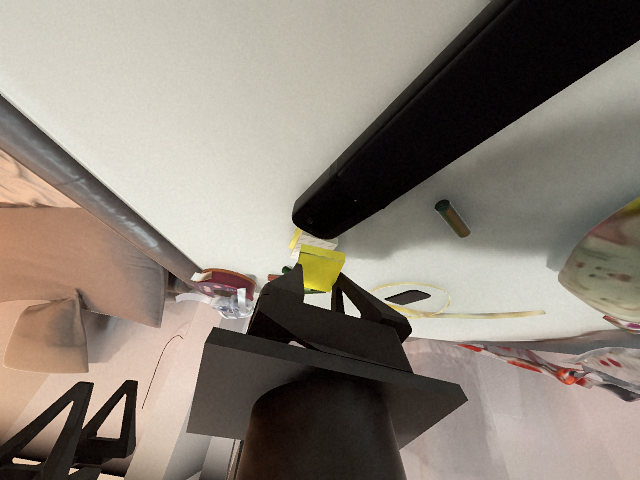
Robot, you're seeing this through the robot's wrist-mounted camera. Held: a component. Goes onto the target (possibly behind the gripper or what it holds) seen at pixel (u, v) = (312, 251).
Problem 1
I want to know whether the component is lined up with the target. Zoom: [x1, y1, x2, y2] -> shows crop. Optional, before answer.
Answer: [260, 150, 410, 300]
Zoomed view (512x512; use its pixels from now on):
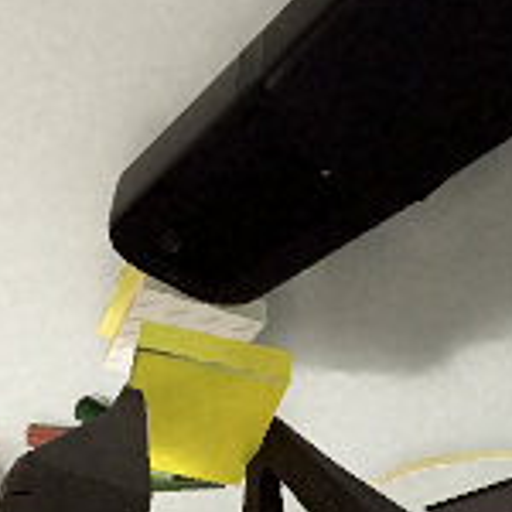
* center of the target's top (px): (177, 346)
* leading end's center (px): (196, 396)
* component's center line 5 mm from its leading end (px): (194, 412)
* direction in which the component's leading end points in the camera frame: [0.10, -0.69, 0.71]
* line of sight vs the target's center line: 59.4°
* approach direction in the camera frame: [0.11, -0.82, 0.56]
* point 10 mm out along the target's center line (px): (173, 375)
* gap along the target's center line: 27 mm
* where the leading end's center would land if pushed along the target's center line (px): (207, 310)

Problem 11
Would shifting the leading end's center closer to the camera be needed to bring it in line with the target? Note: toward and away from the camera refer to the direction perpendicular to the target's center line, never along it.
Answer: no

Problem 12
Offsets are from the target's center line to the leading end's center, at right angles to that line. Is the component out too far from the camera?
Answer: No

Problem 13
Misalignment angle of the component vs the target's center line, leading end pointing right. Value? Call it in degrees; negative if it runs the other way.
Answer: +0.6

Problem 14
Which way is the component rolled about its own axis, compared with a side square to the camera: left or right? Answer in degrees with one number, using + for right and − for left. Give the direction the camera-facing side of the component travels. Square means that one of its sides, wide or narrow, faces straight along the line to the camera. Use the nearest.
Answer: +6.8

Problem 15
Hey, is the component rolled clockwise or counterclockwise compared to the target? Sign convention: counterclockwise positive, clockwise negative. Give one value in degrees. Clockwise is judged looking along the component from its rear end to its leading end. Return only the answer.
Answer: +8.7

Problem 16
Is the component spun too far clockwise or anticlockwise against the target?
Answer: anticlockwise

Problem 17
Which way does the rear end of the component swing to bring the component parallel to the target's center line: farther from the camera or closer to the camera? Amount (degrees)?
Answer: 11.2° farther

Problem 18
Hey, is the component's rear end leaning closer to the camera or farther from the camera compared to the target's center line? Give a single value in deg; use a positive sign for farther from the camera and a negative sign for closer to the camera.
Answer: -11.2

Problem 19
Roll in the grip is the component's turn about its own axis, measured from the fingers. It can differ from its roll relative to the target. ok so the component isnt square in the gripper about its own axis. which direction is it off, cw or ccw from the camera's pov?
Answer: ccw

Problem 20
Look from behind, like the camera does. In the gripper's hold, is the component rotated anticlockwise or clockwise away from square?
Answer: It's rotated anticlockwise by 9.1 degrees.
